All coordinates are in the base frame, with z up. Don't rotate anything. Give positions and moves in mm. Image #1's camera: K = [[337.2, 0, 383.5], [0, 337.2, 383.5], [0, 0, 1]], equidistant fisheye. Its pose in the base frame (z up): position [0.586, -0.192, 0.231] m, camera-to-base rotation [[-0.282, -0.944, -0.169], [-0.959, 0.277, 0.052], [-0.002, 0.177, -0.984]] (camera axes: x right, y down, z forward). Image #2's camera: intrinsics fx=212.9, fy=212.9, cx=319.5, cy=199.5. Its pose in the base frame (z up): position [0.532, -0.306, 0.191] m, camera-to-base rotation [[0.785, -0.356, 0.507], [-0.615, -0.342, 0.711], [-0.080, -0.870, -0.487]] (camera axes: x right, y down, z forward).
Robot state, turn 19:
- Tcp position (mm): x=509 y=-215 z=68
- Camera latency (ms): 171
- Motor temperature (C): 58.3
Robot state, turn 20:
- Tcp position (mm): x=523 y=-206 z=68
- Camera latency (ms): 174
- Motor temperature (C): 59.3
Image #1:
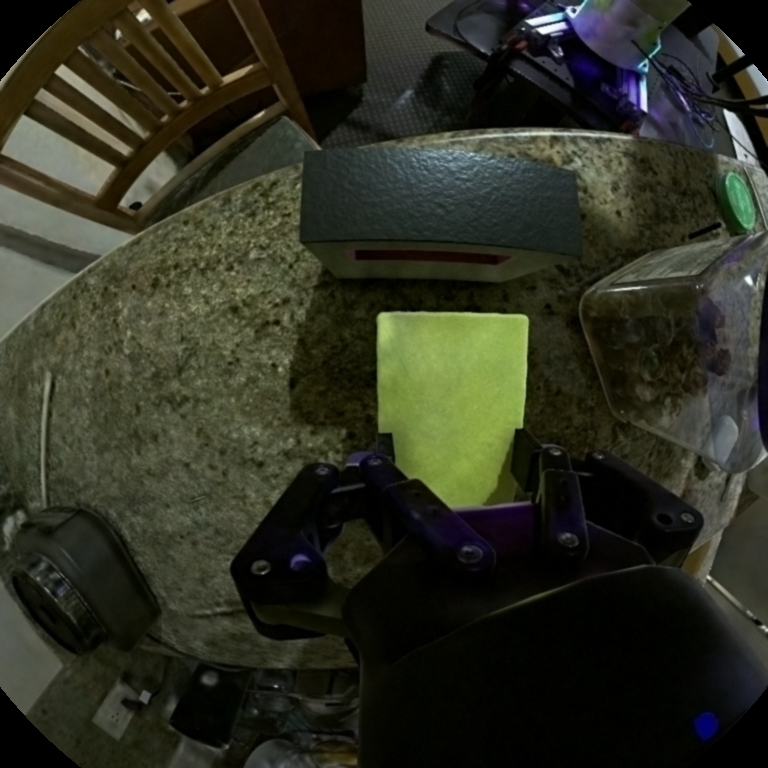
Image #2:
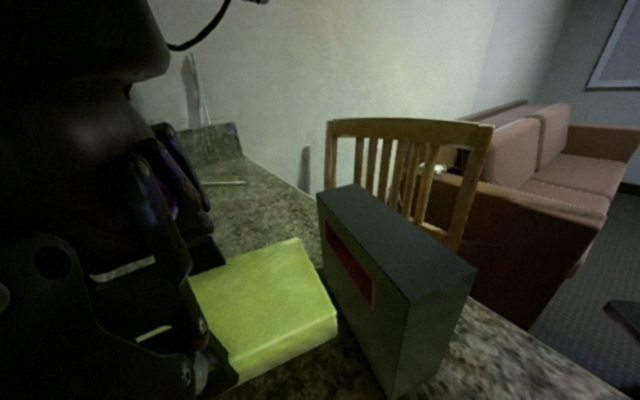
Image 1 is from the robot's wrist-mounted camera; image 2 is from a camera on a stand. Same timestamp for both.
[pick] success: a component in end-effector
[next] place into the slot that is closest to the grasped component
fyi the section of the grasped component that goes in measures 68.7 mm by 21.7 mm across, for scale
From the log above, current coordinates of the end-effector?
x=523 y=-206 z=68
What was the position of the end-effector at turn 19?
x=509 y=-215 z=68
